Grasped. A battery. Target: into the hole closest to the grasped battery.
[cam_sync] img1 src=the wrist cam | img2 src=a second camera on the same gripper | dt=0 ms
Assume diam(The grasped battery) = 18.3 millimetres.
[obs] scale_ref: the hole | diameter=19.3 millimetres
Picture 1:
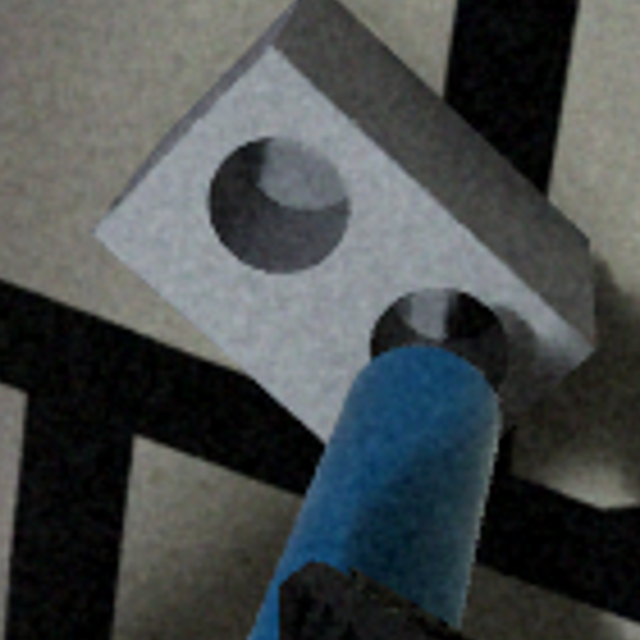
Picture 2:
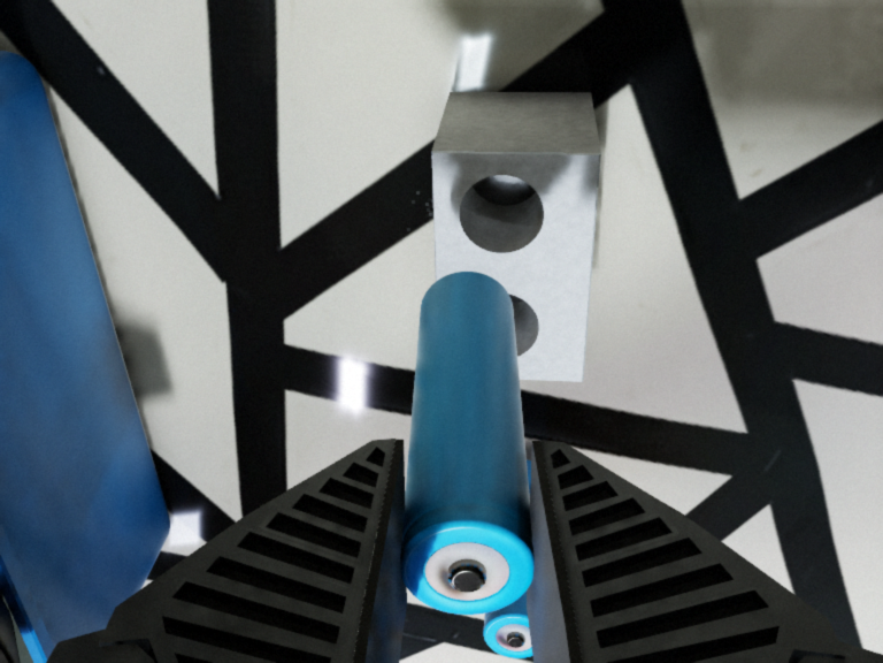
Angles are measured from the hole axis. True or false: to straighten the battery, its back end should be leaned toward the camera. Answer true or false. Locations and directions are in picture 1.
true
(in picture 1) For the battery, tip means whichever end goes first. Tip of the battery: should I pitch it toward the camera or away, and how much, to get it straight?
Away, 3°
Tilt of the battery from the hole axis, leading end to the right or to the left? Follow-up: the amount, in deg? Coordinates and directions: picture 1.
4° right
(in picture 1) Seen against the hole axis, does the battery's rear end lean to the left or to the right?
Left
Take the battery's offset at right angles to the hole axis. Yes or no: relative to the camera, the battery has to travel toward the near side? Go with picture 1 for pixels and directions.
No
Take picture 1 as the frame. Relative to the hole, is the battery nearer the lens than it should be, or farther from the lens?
Nearer
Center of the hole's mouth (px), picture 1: (439, 353)
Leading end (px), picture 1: (423, 414)
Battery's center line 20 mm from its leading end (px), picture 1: (397, 501)
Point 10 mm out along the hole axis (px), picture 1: (434, 383)
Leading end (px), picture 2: (466, 310)
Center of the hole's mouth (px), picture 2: (501, 215)
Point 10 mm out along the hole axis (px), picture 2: (499, 233)
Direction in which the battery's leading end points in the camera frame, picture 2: [0.02, -0.55, 0.84]
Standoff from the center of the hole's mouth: 35.2 mm
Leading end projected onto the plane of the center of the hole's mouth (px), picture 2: (477, 234)
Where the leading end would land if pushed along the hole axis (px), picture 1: (440, 304)
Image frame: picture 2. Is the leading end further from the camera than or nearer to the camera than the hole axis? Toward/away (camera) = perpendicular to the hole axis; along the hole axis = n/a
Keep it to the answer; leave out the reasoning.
Further
